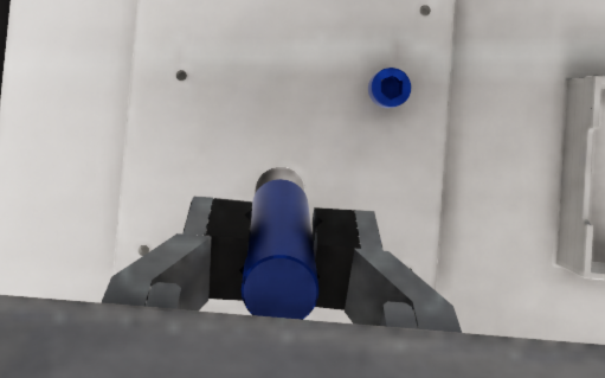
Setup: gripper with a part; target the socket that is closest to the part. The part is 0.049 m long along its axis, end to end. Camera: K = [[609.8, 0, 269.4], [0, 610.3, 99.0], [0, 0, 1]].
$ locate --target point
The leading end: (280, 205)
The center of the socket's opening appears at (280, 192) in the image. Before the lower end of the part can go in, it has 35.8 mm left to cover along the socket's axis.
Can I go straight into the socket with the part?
No. Tilt the part's rear end 14° up in the image, pivoting on its leading end. Then push it straight in.

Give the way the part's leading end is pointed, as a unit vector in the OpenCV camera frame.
[0.02, -0.19, 0.98]

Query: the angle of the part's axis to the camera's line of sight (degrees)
21

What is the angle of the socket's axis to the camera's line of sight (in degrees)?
6

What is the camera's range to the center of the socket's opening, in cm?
21.2 cm

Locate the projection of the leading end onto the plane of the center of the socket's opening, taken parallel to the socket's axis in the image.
(279, 192)
